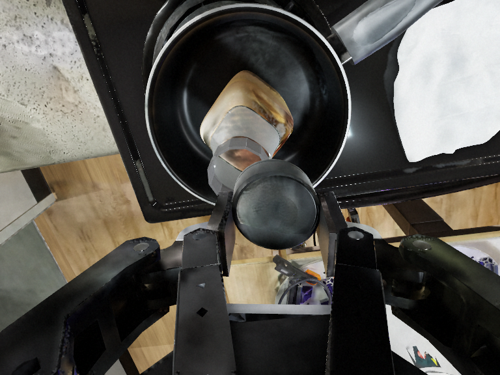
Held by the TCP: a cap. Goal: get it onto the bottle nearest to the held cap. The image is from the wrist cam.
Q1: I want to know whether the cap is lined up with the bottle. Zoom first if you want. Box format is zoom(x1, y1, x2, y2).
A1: zoom(170, 110, 380, 320)
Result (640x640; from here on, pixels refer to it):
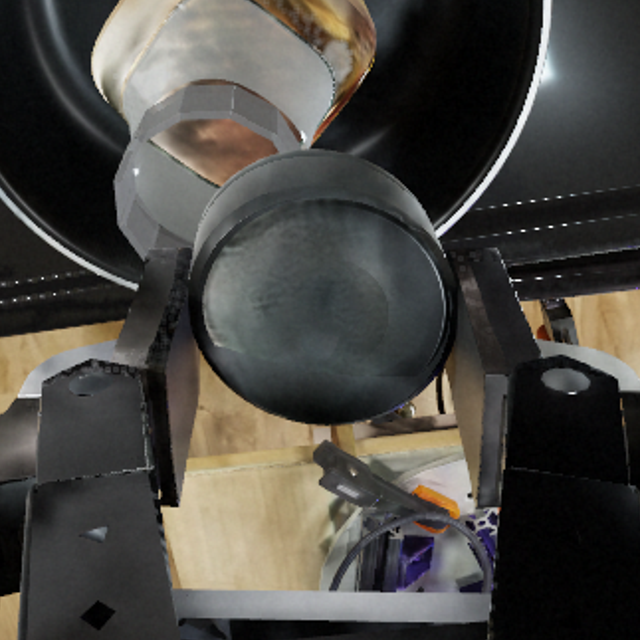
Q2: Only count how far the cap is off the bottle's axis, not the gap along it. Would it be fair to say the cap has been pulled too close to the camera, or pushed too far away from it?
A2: pushed
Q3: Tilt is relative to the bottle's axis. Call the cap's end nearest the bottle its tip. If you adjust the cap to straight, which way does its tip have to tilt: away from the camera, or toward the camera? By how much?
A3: Toward the camera, 4 degrees
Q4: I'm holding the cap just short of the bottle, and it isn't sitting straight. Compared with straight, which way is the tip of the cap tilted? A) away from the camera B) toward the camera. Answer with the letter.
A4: A
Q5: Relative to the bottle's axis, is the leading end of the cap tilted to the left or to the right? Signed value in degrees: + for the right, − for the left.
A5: 1
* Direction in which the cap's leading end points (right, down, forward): [0.04, -0.36, 0.93]
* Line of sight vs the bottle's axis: 24 degrees
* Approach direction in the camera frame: [0.02, -0.43, 0.90]
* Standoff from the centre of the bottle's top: 17.7 mm
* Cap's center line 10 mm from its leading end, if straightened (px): [319, 292]
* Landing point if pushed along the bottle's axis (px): [311, 217]
